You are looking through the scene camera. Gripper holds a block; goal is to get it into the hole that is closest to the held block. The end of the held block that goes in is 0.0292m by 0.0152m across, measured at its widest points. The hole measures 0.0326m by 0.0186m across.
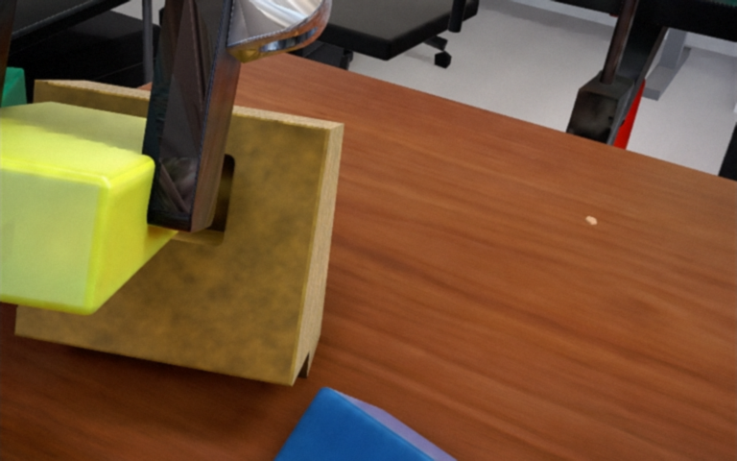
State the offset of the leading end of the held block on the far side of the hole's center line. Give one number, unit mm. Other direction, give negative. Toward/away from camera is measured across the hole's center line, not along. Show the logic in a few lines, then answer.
Leading end at (125,157), hole at (149,188)
Gap along the axis ≈ 18.2 mm
Pushed straight in, it lands at (160,149)
Its miss has a component of 23.1 px closer to the camera
Scale that way ≈ 4.91 px/mm
Offset = 23.1 / 4.91 = 4.7 mm
Answer: -4.7
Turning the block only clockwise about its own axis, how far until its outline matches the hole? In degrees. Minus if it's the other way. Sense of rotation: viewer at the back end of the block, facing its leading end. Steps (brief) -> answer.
Across its leading end, its midline runs from (120,200) to (130,114)
Matched to the hole, that would run from (121,200) to (129,114)
So it's rolled about 1° clockwise
Answer: -1
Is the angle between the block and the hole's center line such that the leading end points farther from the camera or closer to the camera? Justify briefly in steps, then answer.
If it were straight, the block would be seen about 22° from end-on
It's seen about 17° from end-on
Its back end leans 22 - 17 = 5° closer to the camera, so its leading end points farther from the camera
Answer: Farther
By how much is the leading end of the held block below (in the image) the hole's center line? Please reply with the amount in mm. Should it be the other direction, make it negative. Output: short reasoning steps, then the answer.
Leading end at (125,157), hole at (149,188)
Gap along the axis ≈ 18.2 mm
Pushed straight in, it lands at (160,149)
Its miss has a component of 34.1 px up in the image
Scale that way ≈ 5.17 px/mm
Offset = 34.1 / 5.17 = 6.6 mm
Answer: -6.6
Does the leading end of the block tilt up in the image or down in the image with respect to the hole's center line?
Up
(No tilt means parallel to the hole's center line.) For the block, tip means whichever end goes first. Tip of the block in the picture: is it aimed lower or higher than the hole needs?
higher
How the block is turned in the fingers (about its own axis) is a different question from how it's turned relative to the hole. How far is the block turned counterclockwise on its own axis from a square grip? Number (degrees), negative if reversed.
0
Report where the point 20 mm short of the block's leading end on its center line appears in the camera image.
(87,173)
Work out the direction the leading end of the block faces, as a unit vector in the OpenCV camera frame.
[-0.01, -0.21, 0.98]
